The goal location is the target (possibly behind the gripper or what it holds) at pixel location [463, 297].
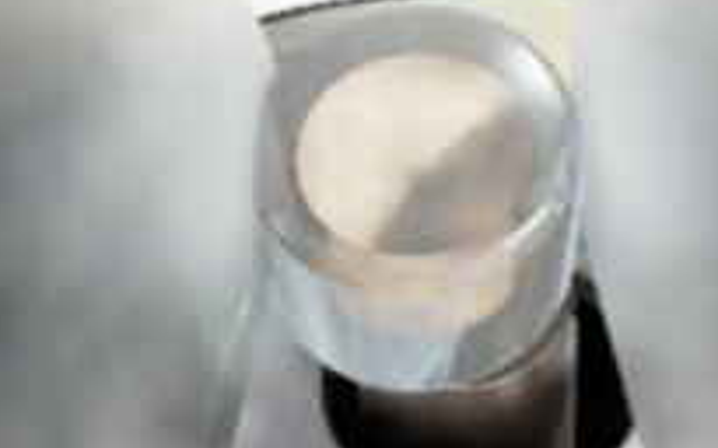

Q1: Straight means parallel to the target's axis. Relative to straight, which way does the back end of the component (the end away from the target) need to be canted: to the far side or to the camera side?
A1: Far side
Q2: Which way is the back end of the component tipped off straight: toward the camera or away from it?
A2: The back end is tipped toward the camera.
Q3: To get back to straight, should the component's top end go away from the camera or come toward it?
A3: Away
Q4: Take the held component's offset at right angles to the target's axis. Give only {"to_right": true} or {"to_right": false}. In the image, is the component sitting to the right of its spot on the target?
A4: {"to_right": false}
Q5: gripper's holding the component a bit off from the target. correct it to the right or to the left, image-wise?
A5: to the right
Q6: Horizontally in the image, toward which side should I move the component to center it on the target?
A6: The right.
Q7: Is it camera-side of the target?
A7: No.
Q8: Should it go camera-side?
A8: Yes.
